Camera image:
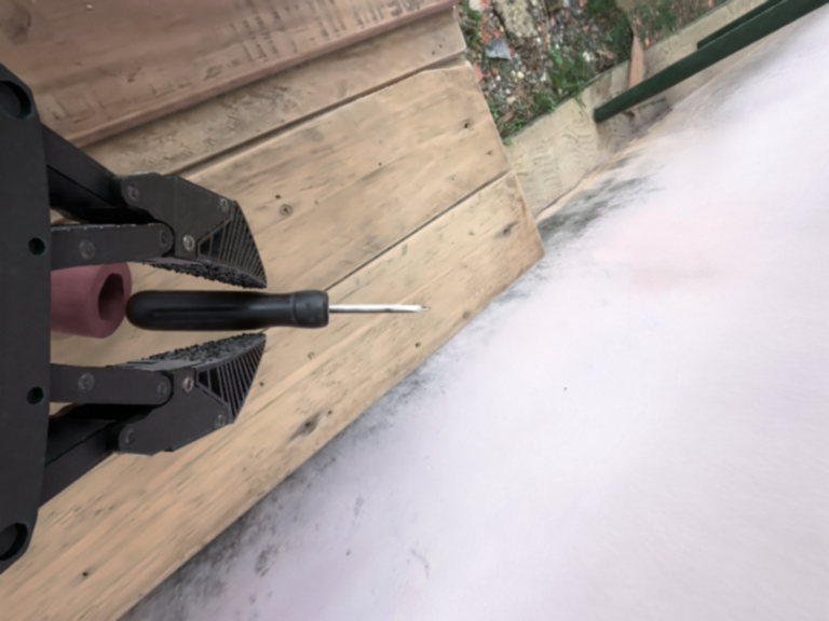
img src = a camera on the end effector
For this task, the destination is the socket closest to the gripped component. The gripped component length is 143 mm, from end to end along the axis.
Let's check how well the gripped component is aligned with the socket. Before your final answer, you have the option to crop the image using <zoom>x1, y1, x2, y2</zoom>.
<zoom>70, 140, 340, 410</zoom>
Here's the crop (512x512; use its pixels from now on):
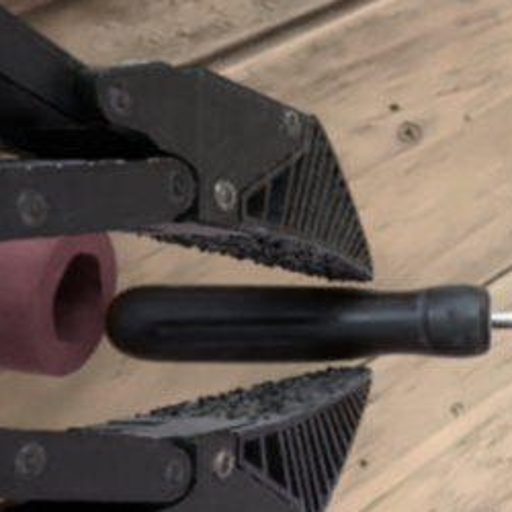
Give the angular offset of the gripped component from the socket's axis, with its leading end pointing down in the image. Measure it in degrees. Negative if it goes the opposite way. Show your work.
Leading end at (108, 322)
50 mm back along its center line: (328, 322)
If it were straight, that would be at (326, 355)
The difference has a component of 33.2 px up in the image
At about 3.97 px/mm, that's 33.2 / 3.97 = 8.4 mm
Its tail end leans asin(8.4 / 50) = 10° that way, so its leading end points down in the image
Final answer: +10
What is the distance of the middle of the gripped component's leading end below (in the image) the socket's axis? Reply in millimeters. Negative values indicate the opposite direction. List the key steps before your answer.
Leading end at (108, 322), socket at (78, 299)
Gap along the axis ≈ 2.8 mm
Pushed straight in, it lands at (95, 320)
Its miss has a component of 18.3 px down in the image
Scale that way ≈ 4.31 px/mm
Offset = 18.3 / 4.31 = 4.2 mm
Final answer: +4.2
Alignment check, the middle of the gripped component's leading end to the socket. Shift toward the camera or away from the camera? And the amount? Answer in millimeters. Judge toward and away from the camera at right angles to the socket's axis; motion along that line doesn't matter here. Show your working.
Leading end at (108, 322), socket at (78, 299)
Gap along the axis ≈ 2.8 mm
Pushed straight in, it lands at (95, 320)
Its miss has a component of 20.7 px away from the camera
Scale that way ≈ 2.06 px/mm
Offset = 20.7 / 2.06 = 10.0 mm
Final answer: 10.0 mm toward
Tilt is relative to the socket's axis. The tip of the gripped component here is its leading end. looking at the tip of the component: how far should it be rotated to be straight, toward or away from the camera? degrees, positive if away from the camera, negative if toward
-3°
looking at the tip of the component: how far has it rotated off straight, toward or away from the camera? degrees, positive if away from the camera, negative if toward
+3°
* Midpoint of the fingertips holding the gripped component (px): (348, 324)
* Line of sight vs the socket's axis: 66°
